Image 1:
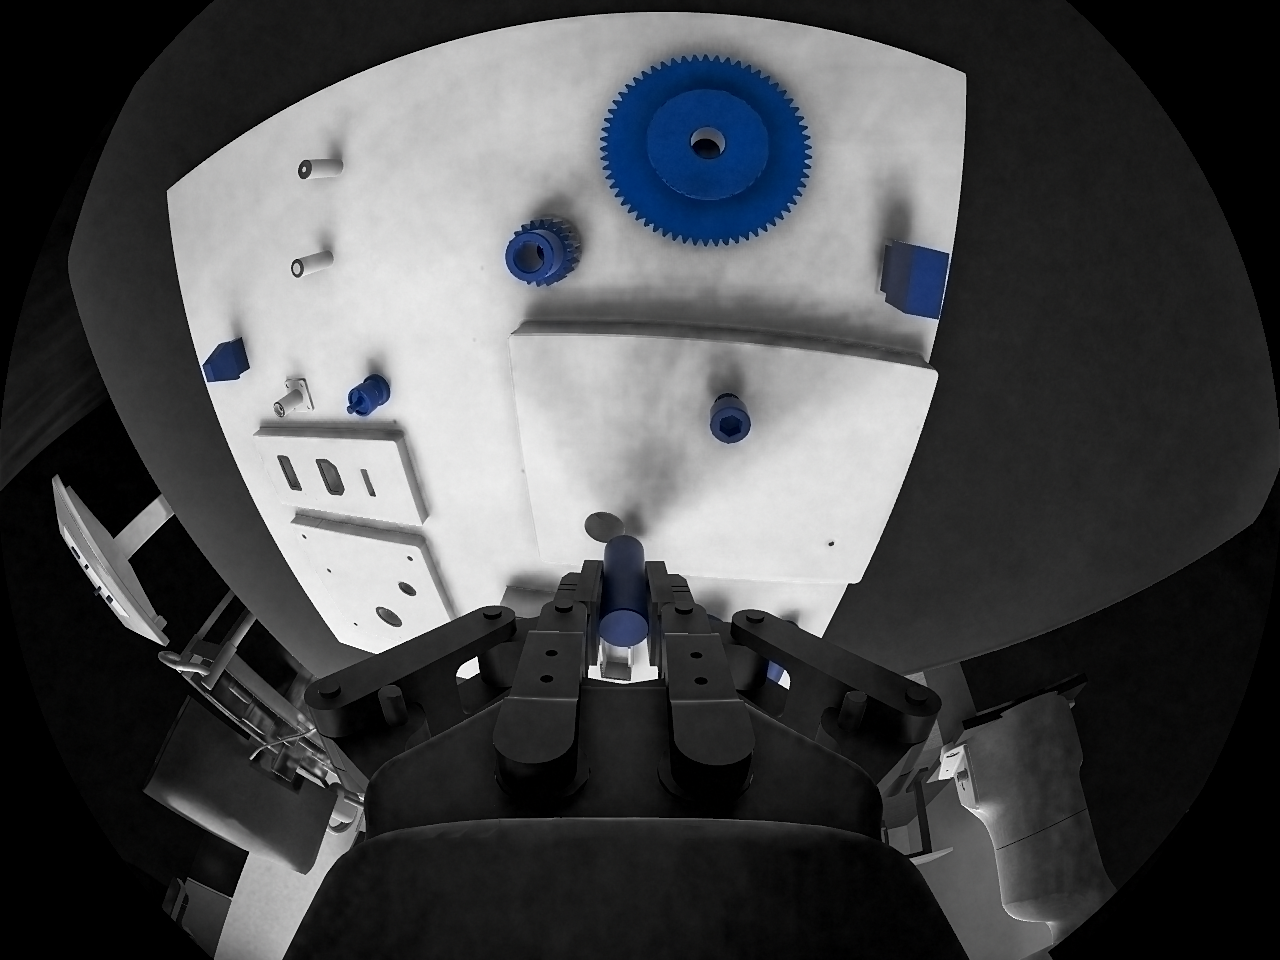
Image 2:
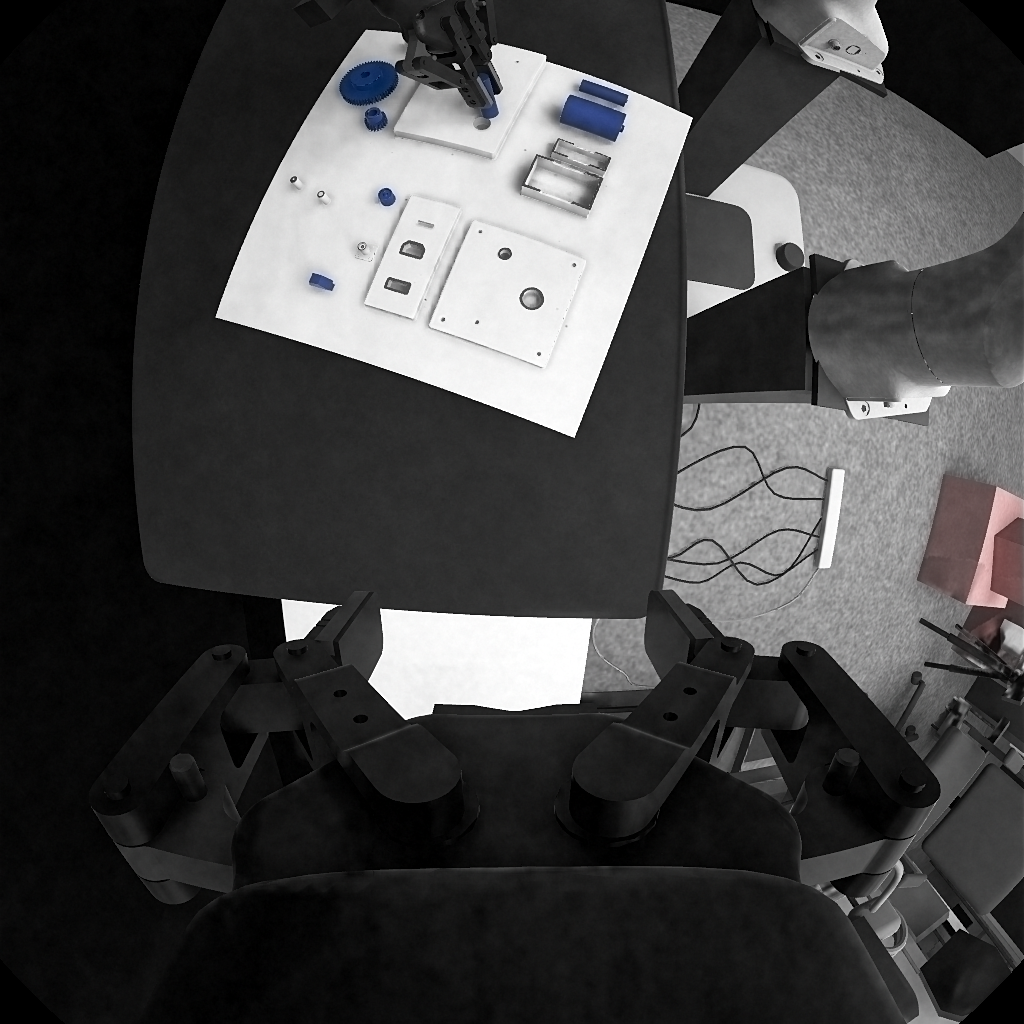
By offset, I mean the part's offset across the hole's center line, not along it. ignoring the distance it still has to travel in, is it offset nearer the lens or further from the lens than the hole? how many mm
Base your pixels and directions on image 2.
further from the lens, 6.3 mm
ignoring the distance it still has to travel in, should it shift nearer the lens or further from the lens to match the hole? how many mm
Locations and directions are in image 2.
nearer the lens, 6.3 mm
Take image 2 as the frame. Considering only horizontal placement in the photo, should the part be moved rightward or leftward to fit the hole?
It should be moved leftward.
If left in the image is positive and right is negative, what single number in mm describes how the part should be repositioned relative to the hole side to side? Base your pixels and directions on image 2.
+8.6 mm
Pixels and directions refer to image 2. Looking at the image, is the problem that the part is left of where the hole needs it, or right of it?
It's right of it.
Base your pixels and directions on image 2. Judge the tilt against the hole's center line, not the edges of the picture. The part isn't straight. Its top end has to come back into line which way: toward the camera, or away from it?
toward
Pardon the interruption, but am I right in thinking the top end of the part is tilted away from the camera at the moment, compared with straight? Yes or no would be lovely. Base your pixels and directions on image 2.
Yes
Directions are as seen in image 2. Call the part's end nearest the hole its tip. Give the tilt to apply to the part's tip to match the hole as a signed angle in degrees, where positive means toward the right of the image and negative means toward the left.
-10°
